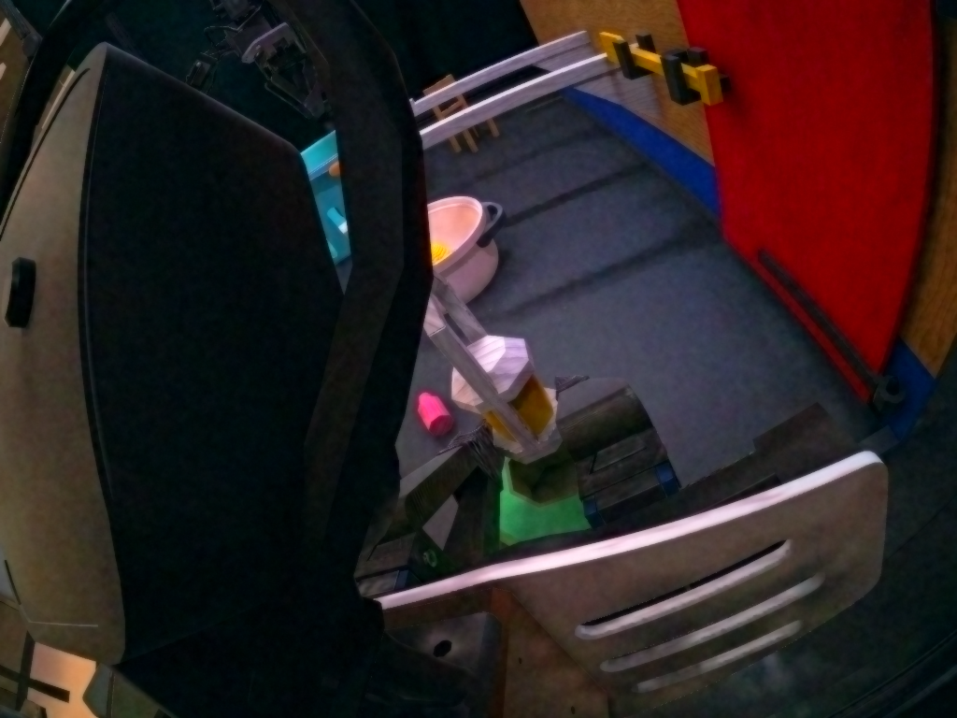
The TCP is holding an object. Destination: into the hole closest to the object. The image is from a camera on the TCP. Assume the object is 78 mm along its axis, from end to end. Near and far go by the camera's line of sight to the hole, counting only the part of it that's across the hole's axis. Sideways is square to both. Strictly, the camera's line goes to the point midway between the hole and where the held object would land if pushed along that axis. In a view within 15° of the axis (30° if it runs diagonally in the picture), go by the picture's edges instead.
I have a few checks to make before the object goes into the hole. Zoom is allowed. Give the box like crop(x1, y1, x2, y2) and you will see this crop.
crop(380, 210, 670, 500)
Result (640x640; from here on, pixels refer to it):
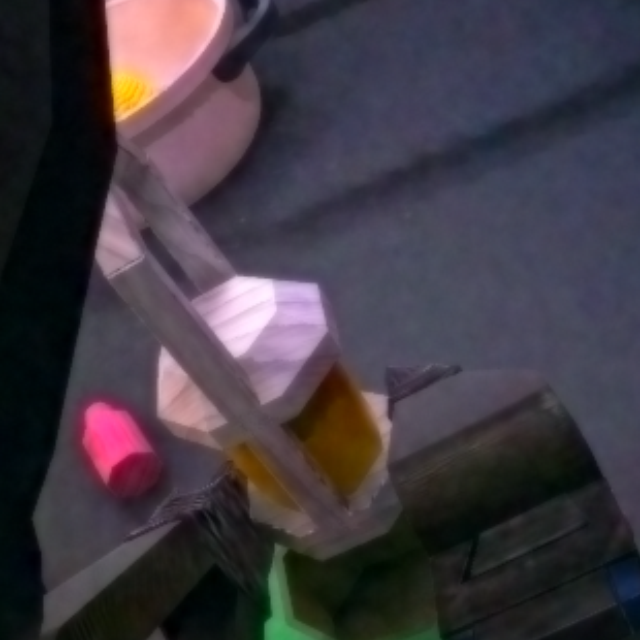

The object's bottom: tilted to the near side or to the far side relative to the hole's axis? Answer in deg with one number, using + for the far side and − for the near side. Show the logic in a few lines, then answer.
Bottom at (343, 484)
50 mm back along its center line: (189, 288)
If it were straight, that would be at (228, 303)
The difference has a component of 39.1 px to the far side
At about 4.44 px/mm, that's 39.1 / 4.44 = 8.8 mm
Its upper end leans asin(8.8 / 50) = 10° that way, so its bottom points to the near side
Answer: -10

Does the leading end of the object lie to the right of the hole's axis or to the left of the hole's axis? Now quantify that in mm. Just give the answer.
right, 3.6 mm

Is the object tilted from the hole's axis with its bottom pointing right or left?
right

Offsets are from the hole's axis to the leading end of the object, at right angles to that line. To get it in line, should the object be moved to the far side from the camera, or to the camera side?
To the far side from the camera, 2.9 mm.

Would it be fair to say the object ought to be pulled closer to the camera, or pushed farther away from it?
pushed
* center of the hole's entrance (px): (369, 558)
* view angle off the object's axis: 47°
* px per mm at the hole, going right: 5.0
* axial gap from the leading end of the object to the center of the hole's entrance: 29.9 mm
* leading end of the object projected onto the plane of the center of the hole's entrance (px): (391, 559)
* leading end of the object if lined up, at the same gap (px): (319, 484)
